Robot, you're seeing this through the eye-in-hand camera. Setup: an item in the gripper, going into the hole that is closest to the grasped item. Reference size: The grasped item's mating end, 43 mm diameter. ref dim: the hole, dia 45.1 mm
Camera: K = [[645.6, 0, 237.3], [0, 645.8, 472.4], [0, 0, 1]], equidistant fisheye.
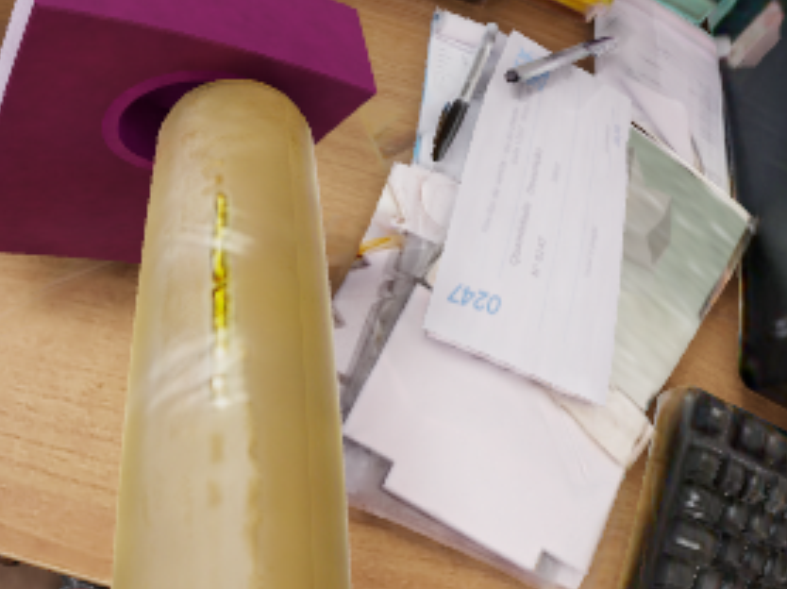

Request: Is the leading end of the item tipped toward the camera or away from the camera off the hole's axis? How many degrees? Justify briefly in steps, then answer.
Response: If it were straight, the item would be seen about 56° from end-on
It's seen about 37° from end-on
Its rear end leans 56 - 37 = 19° toward the camera, so its leading end points away from the camera
Answer: away, 19°

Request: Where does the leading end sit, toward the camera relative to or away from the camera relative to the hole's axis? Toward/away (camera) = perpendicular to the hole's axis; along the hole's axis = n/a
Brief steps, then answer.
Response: Leading end at (235, 137), hole at (193, 127)
Gap along the axis ≈ 9.0 mm
Pushed straight in, it lands at (232, 112)
Its miss has a component of 11.3 px toward the camera
Scale that way ≈ 1.91 px/mm
Offset = 11.3 / 1.91 = 5.9 mm
Answer: toward

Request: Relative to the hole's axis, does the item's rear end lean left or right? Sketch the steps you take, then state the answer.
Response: Leading end at (235, 137)
50 mm back along its center line: (233, 263)
If it were straight, that would be at (250, 297)
The difference has a component of 15.5 px left
At about 4.08 px/mm, that's 15.5 / 4.08 = 3.8 mm
Its rear end leans asin(3.8 / 50) = 4° that way, so its leading end points right
Answer: left

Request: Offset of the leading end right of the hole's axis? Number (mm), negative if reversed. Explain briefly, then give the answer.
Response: Leading end at (235, 137), hole at (193, 127)
Gap along the axis ≈ 9.0 mm
Pushed straight in, it lands at (232, 112)
Its miss has a component of 40.2 px right
Scale that way ≈ 3.43 px/mm
Offset = 40.2 / 3.43 = 11.7 mm
Answer: 11.7

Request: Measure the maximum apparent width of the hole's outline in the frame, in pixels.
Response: 153 px

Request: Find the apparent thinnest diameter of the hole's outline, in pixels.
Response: 84 px

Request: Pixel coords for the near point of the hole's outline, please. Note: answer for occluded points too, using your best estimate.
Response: (187, 81)

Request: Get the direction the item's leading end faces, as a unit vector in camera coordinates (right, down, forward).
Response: [0.00, -0.92, 0.40]

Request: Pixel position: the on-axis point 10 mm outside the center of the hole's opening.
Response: (195, 154)

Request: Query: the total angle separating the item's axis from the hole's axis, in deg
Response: 20°
